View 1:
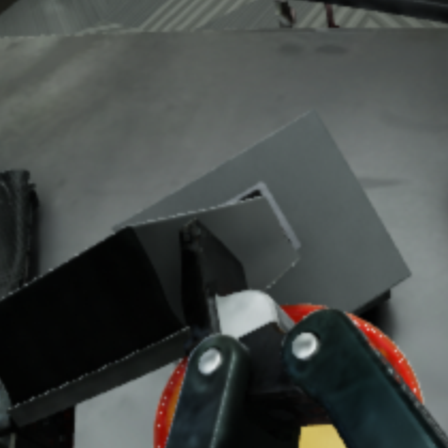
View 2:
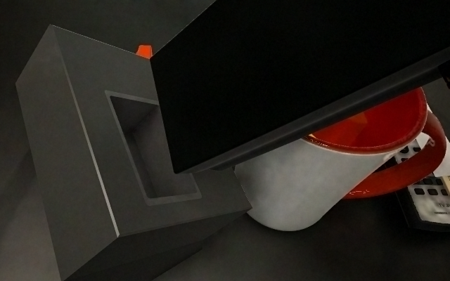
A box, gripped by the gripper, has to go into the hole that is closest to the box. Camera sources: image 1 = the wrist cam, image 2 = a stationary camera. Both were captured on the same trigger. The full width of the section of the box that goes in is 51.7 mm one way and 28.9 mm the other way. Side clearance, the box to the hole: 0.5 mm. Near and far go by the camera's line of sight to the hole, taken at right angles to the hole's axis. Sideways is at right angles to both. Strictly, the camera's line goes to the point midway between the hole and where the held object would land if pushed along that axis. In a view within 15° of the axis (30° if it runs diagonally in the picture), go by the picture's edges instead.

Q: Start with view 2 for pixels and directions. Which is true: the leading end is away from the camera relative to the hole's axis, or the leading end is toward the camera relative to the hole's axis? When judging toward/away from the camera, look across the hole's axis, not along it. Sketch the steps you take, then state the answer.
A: Leading end at (185, 117), hole at (154, 144)
Gap along the axis ≈ 20.3 mm
Pushed straight in, it lands at (158, 142)
Its miss has a component of 4.3 px away from the camera
Scale that way ≈ 1.31 px/mm
Offset = 4.3 / 1.31 = 3.3 mm
Final answer: Away

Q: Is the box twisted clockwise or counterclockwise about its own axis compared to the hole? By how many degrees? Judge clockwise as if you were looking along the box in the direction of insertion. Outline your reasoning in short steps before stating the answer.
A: Across its leading end, its midline runs from (173, 65) to (199, 173)
Matched to the hole, that would run from (173, 65) to (199, 173)
So it's rolled about 0°
Final answer: 0°

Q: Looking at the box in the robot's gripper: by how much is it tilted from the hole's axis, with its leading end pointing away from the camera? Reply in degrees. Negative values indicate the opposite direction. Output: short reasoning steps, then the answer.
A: If it were straight, the box would be seen about 60° from end-on
It's seen about 49° from end-on
Its rear end leans 60 - 49 = 11° toward the camera, so its leading end points away from the camera
Final answer: 11

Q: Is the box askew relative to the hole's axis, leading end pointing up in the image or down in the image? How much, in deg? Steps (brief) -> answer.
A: Leading end at (185, 117)
50 mm back along its center line: (279, 59)
If it were straight, that would be at (271, 35)
The difference has a component of 22.2 px down in the image
At about 2.83 px/mm, that's 22.2 / 2.83 = 7.8 mm
Its rear end leans asin(7.8 / 50) = 9° that way, so its leading end points up in the image
Final answer: Up, 9°
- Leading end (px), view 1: (228, 256)
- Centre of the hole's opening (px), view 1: (223, 248)
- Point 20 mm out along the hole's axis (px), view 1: (222, 251)
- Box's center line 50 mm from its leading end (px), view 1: (186, 278)
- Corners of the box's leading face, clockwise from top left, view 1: (159, 255), (265, 193), (301, 257), (193, 315)
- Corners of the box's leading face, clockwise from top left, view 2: (147, 58), (195, 71), (221, 171), (172, 175)
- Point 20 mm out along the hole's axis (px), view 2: (181, 118)
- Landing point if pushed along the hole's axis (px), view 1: (229, 252)

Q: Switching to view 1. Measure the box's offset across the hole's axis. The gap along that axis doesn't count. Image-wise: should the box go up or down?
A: Up

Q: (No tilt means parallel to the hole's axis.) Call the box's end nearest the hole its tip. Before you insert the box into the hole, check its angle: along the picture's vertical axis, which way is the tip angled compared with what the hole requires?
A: Up
